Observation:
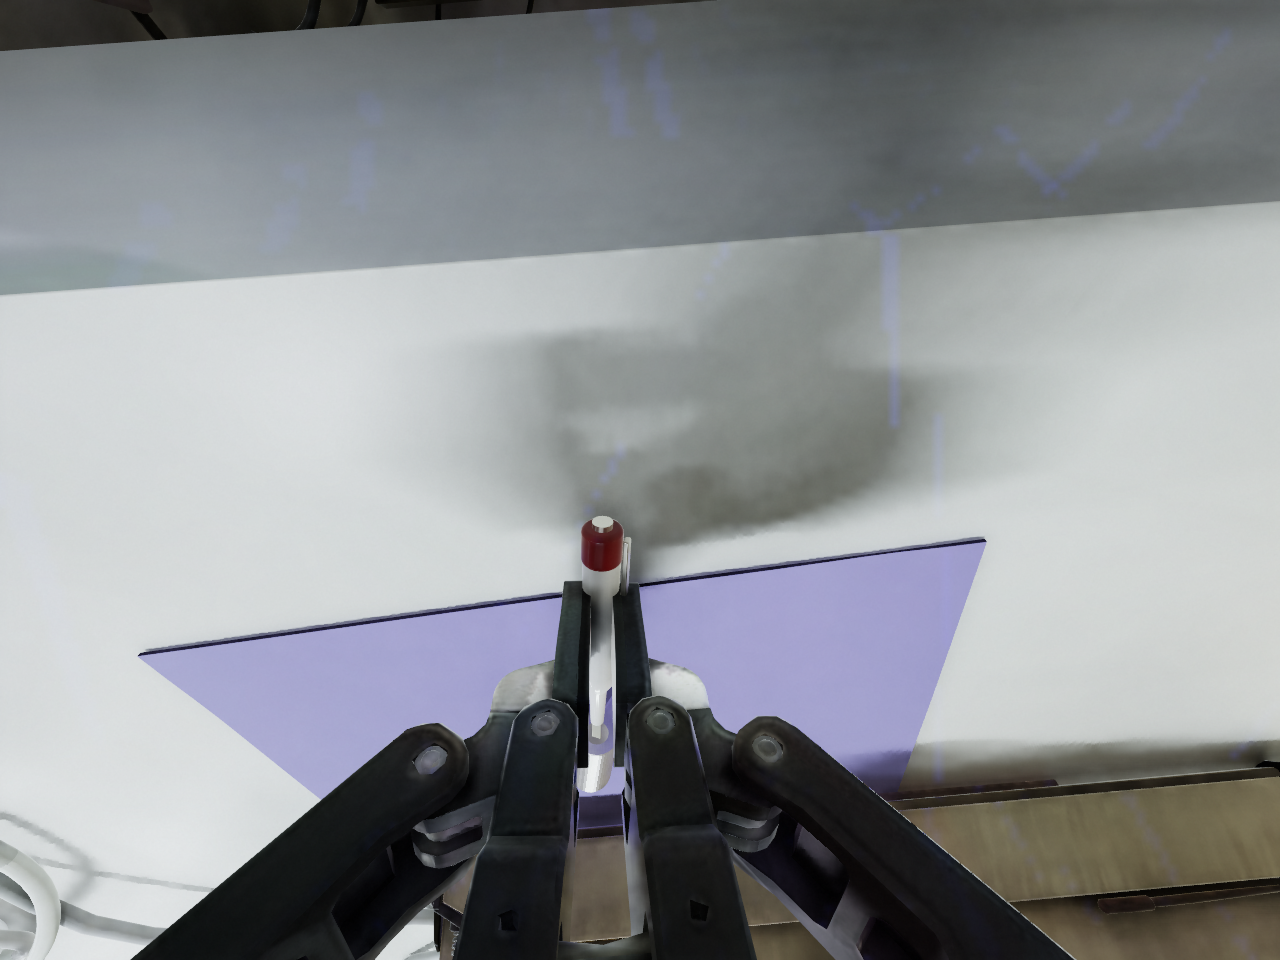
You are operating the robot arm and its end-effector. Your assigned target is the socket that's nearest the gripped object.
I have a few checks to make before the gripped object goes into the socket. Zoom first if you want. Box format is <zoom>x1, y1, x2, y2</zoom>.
<zoom>500, 660, 660, 820</zoom>
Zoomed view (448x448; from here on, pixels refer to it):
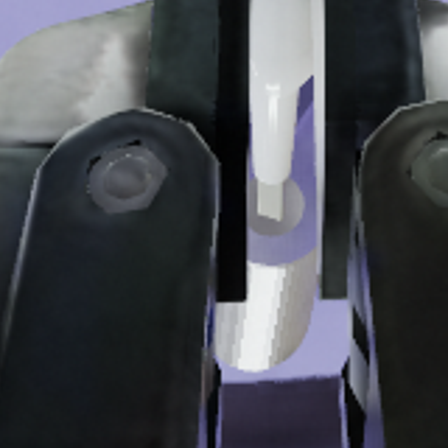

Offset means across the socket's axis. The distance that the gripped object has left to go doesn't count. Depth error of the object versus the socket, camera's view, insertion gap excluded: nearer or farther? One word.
nearer

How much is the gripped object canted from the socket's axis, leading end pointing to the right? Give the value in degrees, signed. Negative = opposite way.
+5

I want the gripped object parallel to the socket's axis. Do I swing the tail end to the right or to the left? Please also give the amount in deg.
5 degrees right

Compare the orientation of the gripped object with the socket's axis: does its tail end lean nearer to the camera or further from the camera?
further

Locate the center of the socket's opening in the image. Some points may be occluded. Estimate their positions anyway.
(271, 203)

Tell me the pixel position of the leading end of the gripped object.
(270, 213)

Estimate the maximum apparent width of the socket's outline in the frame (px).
65

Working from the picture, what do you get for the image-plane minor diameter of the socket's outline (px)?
64

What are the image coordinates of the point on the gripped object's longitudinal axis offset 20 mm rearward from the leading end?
(274, 91)

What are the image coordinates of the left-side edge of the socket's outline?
(239, 198)

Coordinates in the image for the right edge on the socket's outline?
(303, 208)

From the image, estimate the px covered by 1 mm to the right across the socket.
8.5

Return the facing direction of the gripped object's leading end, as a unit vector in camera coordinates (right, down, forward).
[-0.06, 0.88, 0.48]

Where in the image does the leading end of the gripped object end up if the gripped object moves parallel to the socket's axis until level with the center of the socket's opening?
(264, 254)
